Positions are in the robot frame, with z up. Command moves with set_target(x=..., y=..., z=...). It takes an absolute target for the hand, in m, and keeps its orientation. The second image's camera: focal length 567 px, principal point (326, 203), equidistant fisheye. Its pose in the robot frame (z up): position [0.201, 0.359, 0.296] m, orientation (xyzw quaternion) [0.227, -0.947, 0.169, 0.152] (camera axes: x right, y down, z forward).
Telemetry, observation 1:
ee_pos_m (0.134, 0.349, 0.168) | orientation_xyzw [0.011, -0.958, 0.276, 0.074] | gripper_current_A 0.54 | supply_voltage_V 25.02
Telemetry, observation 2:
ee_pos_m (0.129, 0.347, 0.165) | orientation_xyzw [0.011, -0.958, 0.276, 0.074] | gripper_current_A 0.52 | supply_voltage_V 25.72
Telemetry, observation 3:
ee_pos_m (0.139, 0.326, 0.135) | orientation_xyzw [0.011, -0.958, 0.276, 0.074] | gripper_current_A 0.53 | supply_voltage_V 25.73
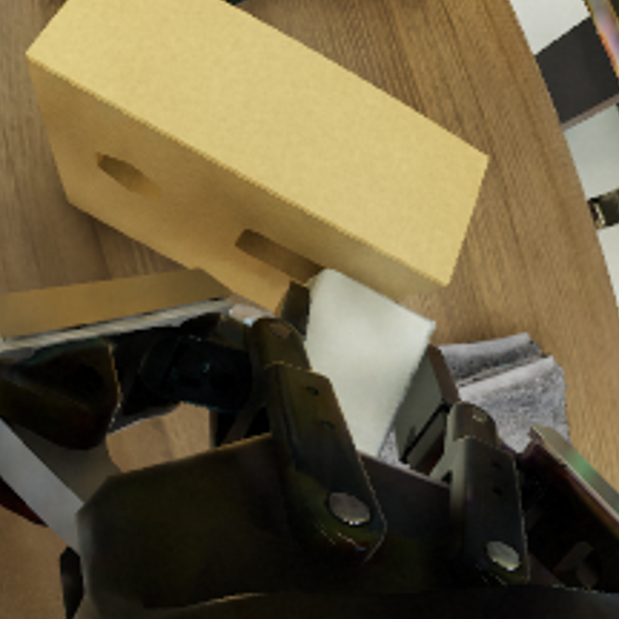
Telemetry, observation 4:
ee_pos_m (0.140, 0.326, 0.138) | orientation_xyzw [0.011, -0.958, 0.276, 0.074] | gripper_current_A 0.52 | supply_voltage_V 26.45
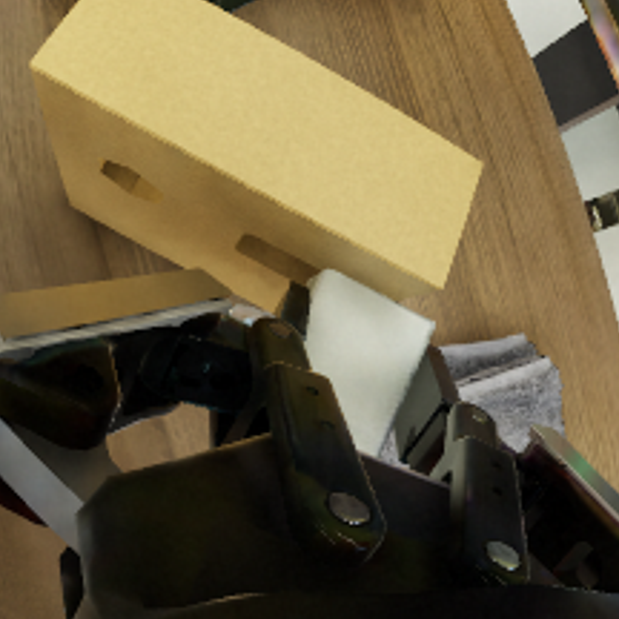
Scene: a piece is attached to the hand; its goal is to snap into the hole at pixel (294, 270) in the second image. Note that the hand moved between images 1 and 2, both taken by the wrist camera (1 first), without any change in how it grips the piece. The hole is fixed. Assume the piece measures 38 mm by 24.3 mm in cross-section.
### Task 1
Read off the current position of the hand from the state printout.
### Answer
(0.140, 0.326, 0.138)
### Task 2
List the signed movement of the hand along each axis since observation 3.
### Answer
(0.001, 0.000, 0.003)
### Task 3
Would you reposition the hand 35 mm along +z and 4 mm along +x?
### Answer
set_target(x=0.144, y=0.326, z=0.173)
